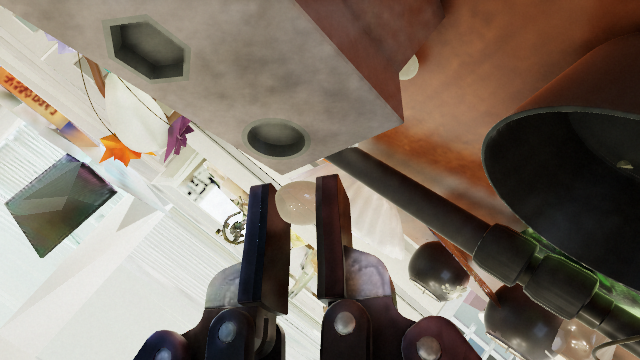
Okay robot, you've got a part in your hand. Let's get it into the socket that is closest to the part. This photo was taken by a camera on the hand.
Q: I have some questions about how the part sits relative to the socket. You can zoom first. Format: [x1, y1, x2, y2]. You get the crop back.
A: [190, 80, 410, 300]
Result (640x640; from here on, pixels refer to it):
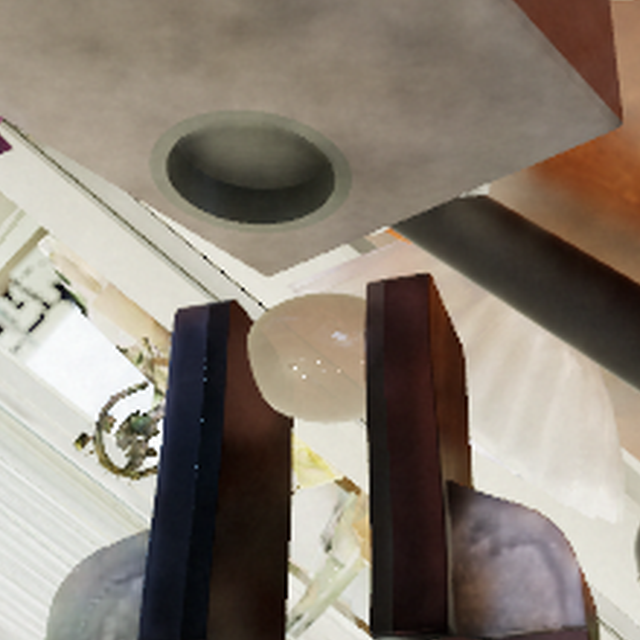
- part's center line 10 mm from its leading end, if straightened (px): [324, 406]
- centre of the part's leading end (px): [329, 329]
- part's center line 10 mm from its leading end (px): [325, 401]
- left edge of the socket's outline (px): [164, 167]
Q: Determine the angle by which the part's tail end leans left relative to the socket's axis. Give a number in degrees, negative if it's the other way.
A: 0
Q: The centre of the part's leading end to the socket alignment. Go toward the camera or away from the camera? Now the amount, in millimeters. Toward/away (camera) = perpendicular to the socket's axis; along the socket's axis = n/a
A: 0 mm
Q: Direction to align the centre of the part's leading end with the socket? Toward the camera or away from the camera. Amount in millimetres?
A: 0 mm
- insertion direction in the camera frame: [0.04, -0.86, 0.51]
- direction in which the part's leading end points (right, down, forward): [0.01, -0.79, 0.61]
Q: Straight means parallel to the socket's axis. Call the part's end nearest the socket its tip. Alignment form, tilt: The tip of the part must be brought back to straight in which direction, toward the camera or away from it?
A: The tip must be brought back 7° toward the camera.
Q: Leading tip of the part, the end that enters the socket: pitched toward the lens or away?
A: Away
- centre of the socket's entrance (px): [251, 176]
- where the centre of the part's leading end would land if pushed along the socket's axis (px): [339, 188]
